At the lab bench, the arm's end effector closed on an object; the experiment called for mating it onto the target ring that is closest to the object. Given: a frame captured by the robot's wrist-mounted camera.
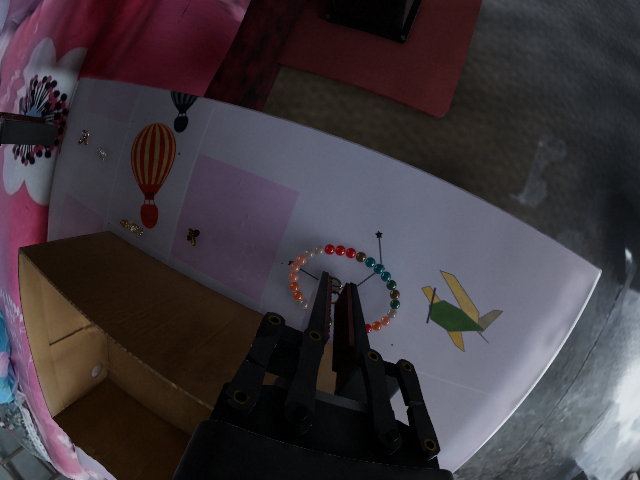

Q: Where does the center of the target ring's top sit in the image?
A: (333, 286)
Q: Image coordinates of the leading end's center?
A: (331, 295)
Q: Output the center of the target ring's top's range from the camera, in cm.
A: 21.9 cm
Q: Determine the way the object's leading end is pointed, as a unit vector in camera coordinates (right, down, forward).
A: [0.09, -0.39, 0.92]
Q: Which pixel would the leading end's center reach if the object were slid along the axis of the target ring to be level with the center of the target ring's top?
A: (333, 290)
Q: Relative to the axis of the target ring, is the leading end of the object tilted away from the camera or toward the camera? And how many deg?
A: Unclear from this view: somewhere between 29.0 deg toward and 13.0 deg away. I'd look again from closer, or from another side.
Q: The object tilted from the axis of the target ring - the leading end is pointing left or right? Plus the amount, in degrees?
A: Hard to tell from this view: probably between 35.0 deg left and 8.0 deg right. I'd look again from closer, or from another side.
